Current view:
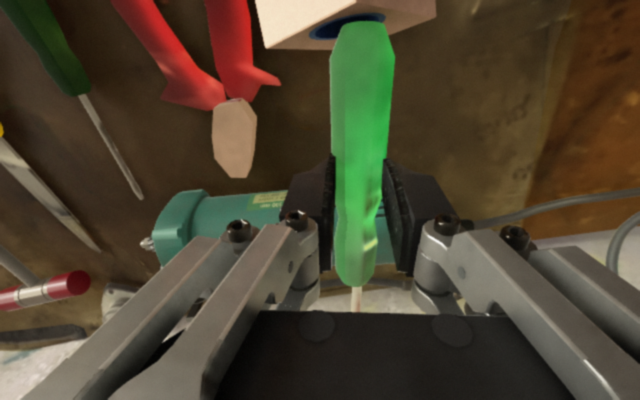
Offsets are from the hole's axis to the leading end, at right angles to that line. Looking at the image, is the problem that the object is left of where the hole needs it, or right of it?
It's right of it.
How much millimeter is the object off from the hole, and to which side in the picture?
6 mm to the right
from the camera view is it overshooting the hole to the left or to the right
to the right
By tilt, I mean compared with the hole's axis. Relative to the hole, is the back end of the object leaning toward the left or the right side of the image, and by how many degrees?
Toward the left side, 10 degrees
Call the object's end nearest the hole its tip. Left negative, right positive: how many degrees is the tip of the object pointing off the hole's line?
10°
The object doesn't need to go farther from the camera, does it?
Yes, it does.
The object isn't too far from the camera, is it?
No, it isn't.
